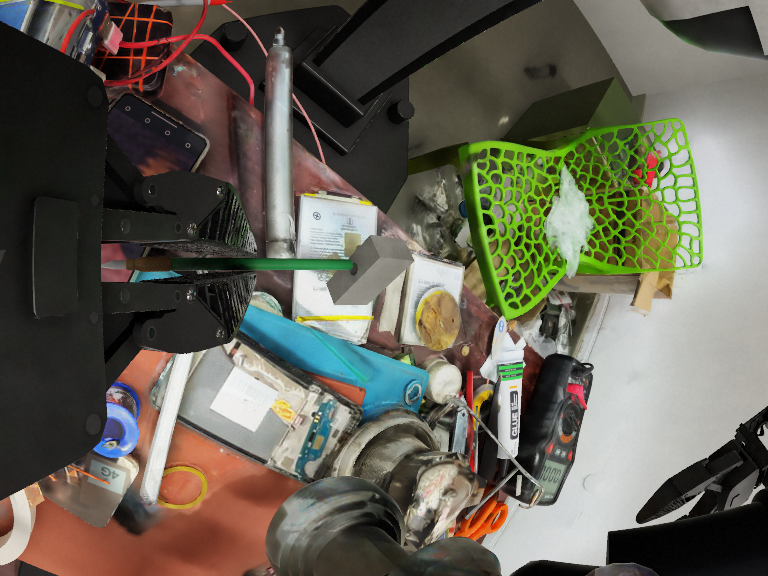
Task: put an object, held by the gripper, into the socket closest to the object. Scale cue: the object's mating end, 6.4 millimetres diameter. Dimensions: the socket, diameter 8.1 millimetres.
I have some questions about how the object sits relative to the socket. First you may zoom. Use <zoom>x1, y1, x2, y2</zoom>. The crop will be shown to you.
<zoom>300, 220, 400, 320</zoom>
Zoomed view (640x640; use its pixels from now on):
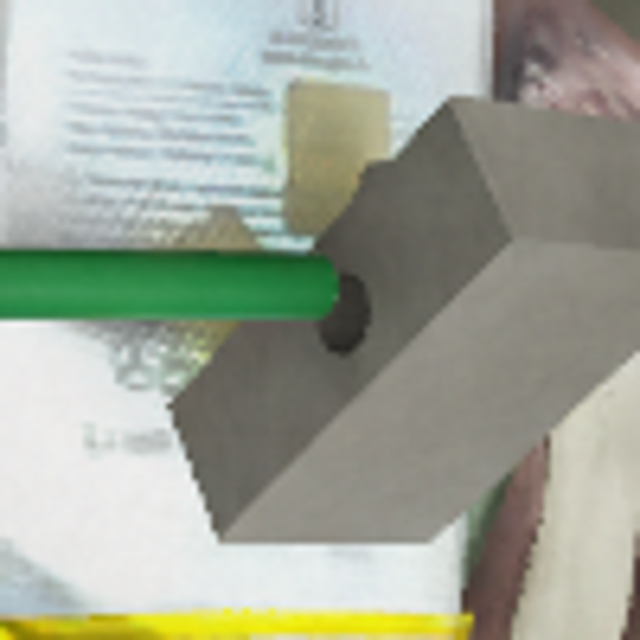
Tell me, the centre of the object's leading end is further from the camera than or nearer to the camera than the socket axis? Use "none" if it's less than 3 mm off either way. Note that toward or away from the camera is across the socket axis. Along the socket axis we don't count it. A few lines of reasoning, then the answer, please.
Leading end at (320, 286), socket at (343, 313)
Gap along the axis ≈ 4.4 mm
Pushed straight in, it lands at (355, 289)
Its miss has a component of 10.1 px nearer to the camera
Scale that way ≈ 6.67 px/mm
Offset = 10.1 / 6.67 = 1.5 mm
Answer: none
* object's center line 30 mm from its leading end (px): (58, 284)
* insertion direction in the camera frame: [0.71, 0.03, 0.70]
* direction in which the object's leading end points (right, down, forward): [0.71, -0.03, 0.70]
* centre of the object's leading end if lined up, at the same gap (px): (308, 311)
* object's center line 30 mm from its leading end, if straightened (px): (59, 264)
